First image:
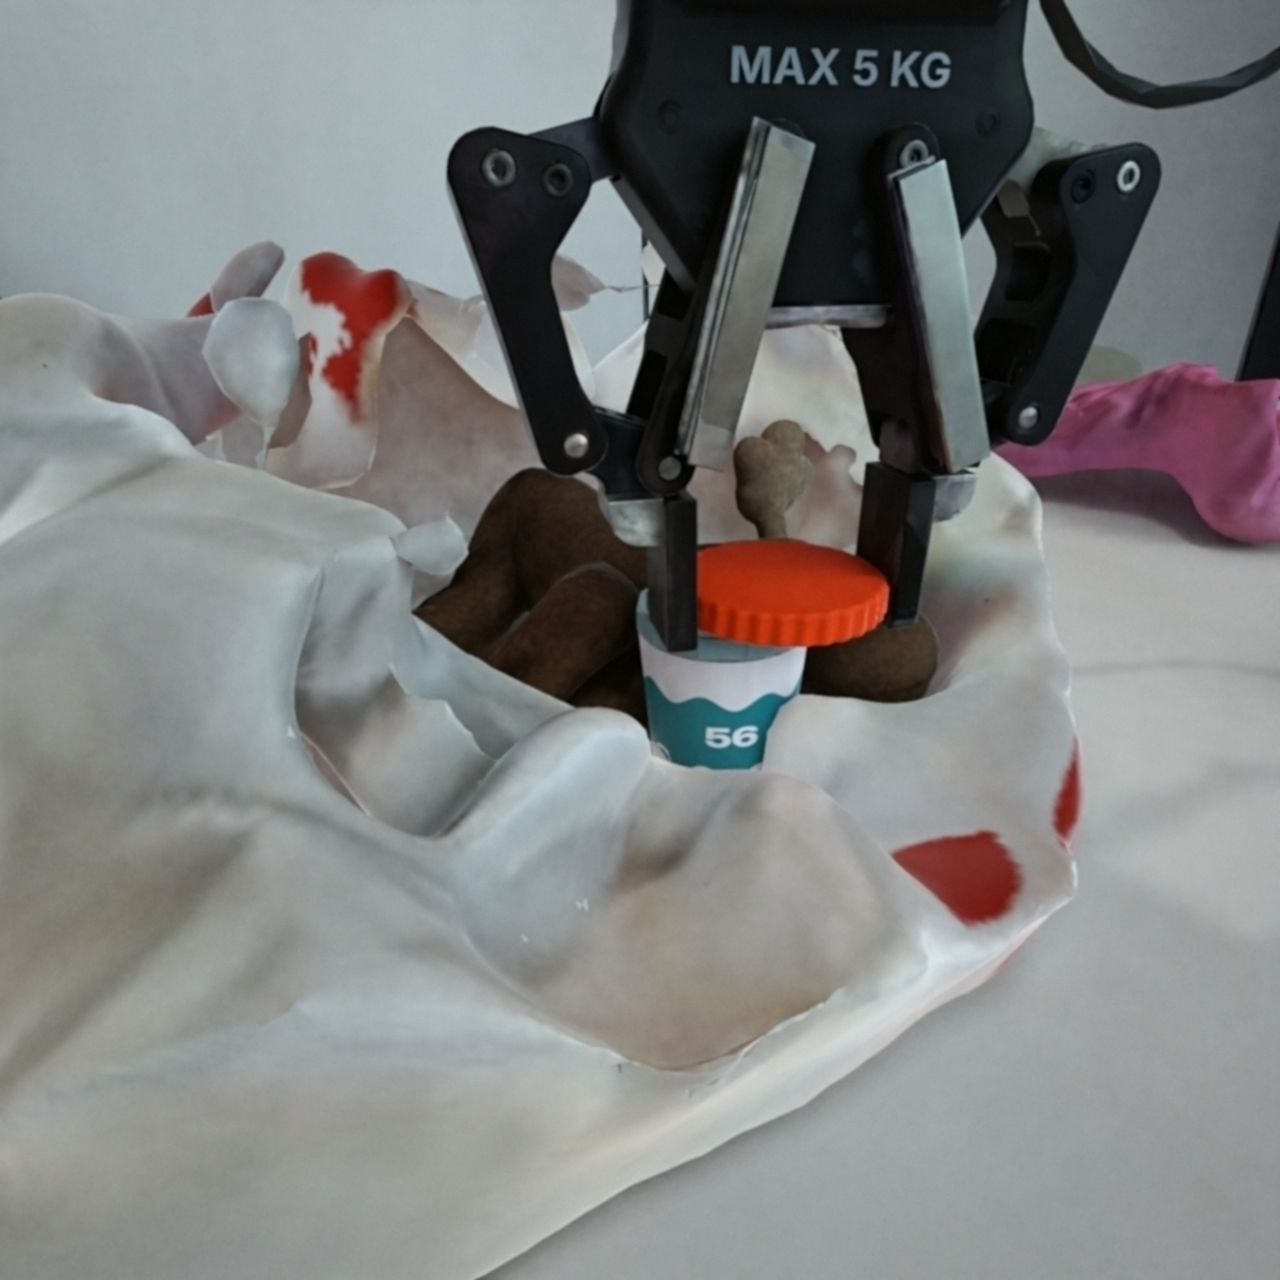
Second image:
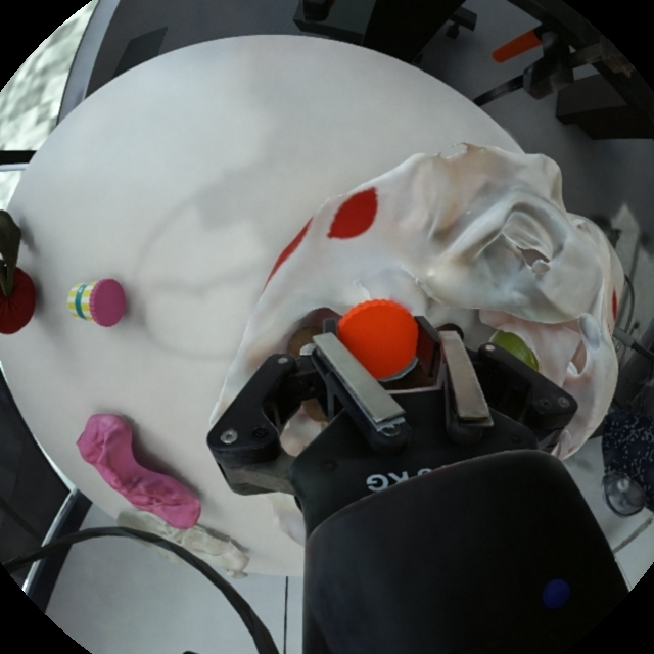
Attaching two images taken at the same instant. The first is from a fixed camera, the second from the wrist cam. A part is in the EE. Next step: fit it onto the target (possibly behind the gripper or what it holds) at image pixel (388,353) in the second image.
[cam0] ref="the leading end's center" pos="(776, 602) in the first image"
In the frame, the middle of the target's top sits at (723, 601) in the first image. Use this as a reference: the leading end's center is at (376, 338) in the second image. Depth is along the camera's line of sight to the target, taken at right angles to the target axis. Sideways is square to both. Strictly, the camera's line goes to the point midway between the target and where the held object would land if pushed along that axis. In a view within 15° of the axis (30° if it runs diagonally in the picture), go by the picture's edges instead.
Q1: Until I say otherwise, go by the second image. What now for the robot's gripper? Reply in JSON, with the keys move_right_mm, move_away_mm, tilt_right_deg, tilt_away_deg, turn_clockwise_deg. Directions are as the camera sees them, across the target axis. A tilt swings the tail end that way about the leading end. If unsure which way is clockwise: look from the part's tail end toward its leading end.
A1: {"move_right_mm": 3.4, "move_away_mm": 16.1, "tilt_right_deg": 1, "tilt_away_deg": 0, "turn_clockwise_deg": 0}
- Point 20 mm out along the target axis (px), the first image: (724, 528)
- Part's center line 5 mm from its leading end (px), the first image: (777, 584)
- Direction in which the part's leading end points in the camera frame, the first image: [0.02, 0.90, 0.43]
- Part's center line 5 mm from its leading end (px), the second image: (377, 342)
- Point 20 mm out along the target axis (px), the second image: (395, 370)
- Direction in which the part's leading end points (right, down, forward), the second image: [-0.02, -0.43, 0.90]
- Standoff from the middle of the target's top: 4.2 mm
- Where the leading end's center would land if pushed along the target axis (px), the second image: (375, 335)
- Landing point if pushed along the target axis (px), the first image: (775, 618)
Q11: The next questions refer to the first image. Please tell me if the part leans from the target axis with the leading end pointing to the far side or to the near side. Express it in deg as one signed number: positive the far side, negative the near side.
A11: -1
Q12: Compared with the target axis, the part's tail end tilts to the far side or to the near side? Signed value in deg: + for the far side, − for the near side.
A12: 1
